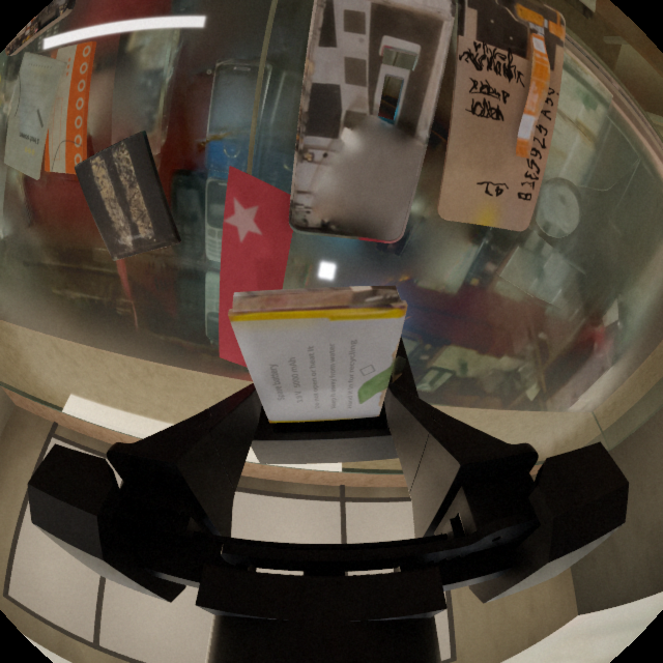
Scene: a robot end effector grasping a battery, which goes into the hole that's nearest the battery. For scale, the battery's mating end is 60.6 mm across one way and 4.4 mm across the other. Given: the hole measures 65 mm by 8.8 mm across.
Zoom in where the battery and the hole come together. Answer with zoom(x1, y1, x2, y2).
zoom(160, 230, 420, 490)
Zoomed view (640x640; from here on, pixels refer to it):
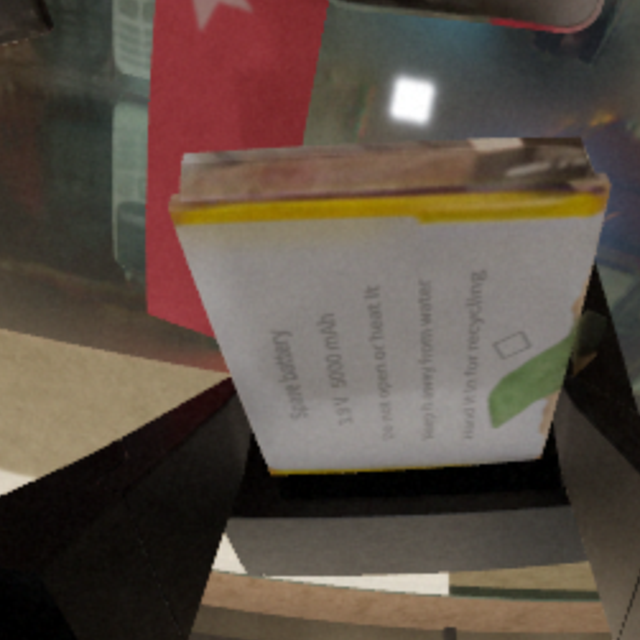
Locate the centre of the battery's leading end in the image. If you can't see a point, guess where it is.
(405, 463)
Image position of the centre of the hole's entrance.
(425, 478)
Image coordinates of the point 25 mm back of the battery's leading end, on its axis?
(401, 407)
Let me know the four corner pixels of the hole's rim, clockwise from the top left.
(281, 465), (566, 453), (572, 486), (278, 498)
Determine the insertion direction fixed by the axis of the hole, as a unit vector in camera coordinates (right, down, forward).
[0.00, 0.73, 0.68]
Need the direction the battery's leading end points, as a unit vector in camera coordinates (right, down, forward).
[0.01, 0.68, 0.74]
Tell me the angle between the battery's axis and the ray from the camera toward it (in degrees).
26
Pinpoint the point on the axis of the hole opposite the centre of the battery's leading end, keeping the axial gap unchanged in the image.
(425, 474)
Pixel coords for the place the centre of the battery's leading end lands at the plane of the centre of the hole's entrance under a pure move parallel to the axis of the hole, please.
(405, 467)
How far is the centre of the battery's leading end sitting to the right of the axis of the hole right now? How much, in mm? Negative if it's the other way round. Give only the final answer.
-4.3
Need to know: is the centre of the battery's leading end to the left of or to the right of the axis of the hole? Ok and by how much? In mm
4.3 mm left
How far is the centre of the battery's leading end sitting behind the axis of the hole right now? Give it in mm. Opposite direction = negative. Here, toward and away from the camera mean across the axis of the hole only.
3.1
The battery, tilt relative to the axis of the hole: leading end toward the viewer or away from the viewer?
Away
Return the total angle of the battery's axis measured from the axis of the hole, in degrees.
5
